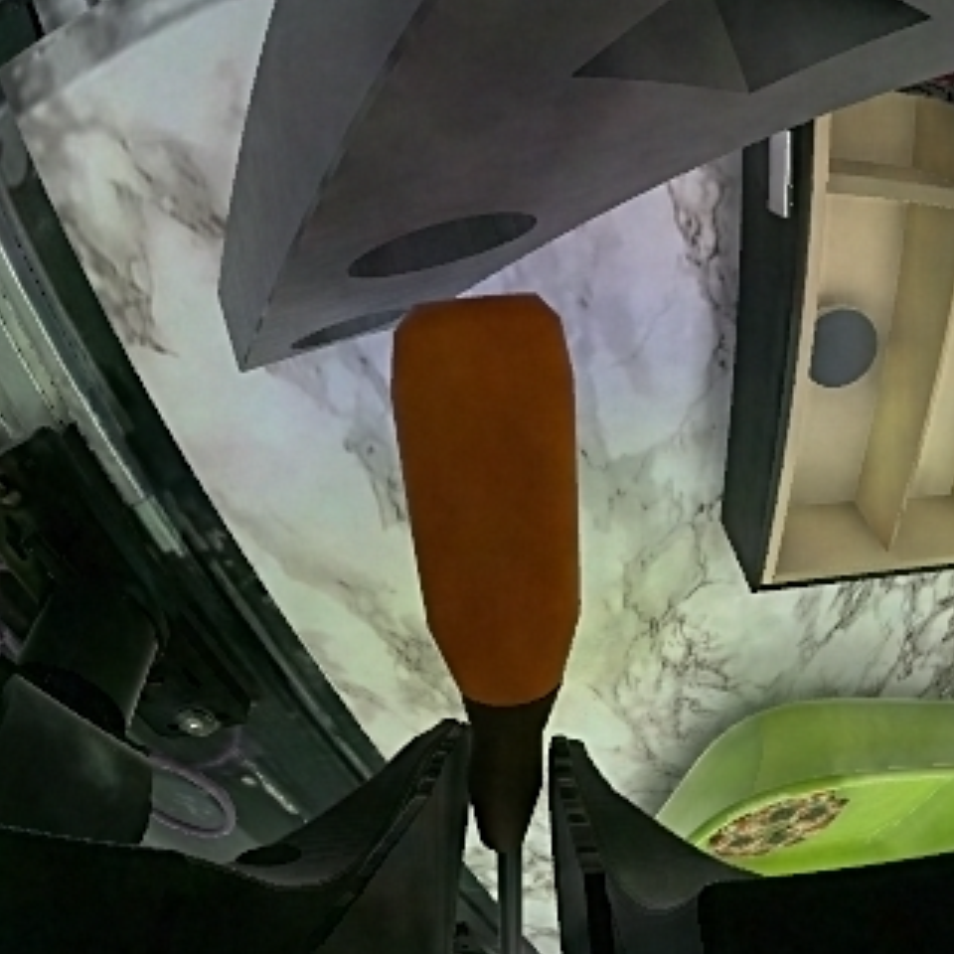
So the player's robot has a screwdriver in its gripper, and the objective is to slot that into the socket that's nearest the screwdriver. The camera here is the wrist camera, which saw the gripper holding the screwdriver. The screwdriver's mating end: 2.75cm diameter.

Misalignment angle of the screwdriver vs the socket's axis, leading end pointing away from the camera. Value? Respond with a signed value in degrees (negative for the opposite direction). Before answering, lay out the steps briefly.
If it were straight, the screwdriver would be seen about 82° from end-on
It's seen about 90° from end-on
Its tail end leans 90 - 82 = 8° farther from the camera, so its leading end points closer to the camera
=> -8

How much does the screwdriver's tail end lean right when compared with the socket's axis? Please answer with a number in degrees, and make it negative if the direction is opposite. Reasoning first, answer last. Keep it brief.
Leading end at (476, 294)
50 mm back along its center line: (493, 599)
If it were straight, that would be at (561, 604)
The difference has a component of 65.0 px left
At about 6.05 px/mm, that's 65.0 / 6.05 = 10.7 mm
Its tail end leans asin(10.7 / 50) = 12° that way, so its leading end points right
=> -12
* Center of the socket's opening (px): (442, 246)
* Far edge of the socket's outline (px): (448, 263)
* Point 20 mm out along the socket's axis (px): (475, 362)
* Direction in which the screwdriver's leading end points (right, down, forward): [-0.04, -0.89, -0.46]
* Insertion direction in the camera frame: [-0.26, -0.90, -0.34]
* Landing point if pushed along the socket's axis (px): (458, 230)
